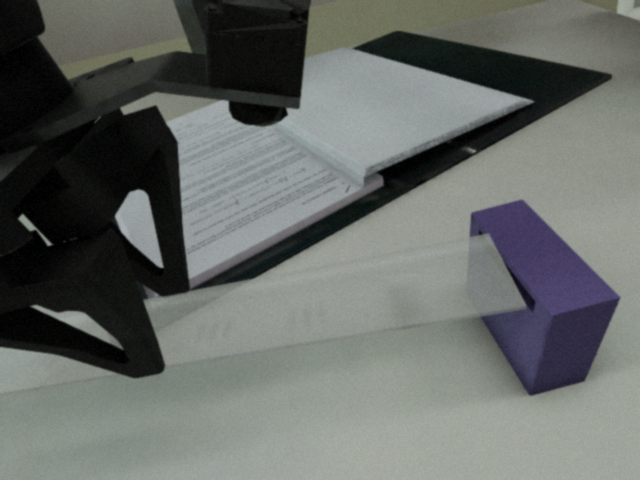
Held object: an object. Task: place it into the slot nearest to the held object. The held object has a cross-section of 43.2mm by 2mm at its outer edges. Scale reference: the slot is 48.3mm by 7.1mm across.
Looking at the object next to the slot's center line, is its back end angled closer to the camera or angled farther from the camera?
farther
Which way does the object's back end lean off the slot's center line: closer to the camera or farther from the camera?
farther
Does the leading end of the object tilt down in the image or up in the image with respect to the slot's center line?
down
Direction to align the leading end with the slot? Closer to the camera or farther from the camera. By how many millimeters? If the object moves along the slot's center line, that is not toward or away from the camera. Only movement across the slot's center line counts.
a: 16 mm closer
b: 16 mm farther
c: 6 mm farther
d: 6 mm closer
b
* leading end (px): (505, 267)
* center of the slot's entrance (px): (503, 267)
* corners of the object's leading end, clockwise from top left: (488, 233), (526, 305), (526, 309), (488, 236)
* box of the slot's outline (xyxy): [478, 229, 535, 313]
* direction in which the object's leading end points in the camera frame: [0.97, -0.20, -0.15]
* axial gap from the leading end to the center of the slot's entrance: 6 mm
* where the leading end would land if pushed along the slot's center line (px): (520, 263)
